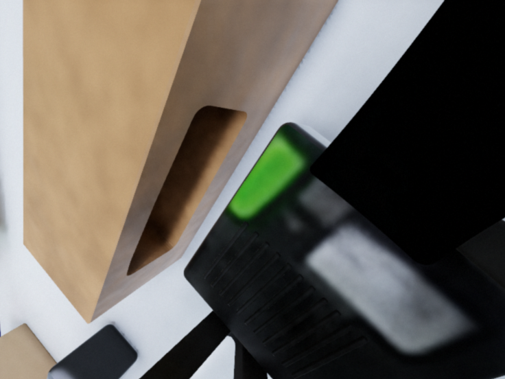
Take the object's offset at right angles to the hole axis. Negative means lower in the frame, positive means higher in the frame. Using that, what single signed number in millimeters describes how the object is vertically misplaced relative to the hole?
+12.5 mm

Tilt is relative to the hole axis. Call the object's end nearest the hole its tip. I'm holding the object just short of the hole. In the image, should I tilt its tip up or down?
Down

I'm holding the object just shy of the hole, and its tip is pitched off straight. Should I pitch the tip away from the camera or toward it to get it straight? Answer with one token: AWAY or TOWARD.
TOWARD
